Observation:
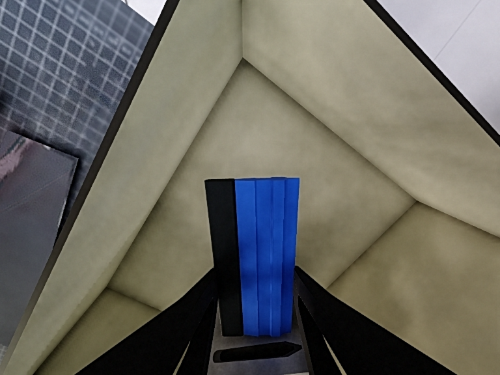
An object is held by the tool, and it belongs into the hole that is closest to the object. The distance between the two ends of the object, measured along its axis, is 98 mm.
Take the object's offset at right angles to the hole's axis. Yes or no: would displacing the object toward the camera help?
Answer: Yes
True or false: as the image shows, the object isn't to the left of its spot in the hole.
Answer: True
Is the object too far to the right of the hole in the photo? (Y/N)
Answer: Y
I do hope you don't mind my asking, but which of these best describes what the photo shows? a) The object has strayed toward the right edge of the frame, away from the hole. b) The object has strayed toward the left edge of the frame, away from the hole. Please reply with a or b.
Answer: a
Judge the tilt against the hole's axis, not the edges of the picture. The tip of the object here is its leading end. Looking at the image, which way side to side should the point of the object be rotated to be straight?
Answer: Right
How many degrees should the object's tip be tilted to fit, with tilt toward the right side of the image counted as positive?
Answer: 7.8°
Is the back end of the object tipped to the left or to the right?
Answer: right
